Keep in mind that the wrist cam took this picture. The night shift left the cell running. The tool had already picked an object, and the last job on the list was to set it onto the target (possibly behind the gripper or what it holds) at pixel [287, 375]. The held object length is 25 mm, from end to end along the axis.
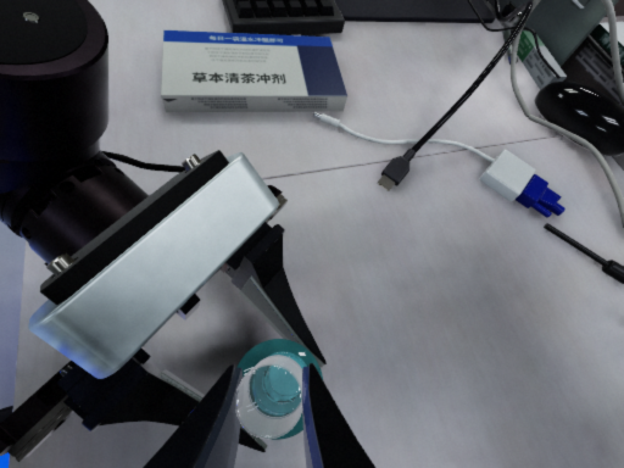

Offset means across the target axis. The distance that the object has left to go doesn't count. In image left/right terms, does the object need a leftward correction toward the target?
No

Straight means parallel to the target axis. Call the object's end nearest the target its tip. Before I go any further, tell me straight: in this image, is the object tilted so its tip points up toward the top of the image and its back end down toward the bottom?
Yes

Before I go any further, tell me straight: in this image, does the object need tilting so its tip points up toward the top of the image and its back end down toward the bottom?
No

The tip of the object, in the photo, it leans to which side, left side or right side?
right

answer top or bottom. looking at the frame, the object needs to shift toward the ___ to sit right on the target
top

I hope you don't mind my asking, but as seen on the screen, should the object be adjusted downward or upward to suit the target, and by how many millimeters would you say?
Upward, 4.5 mm
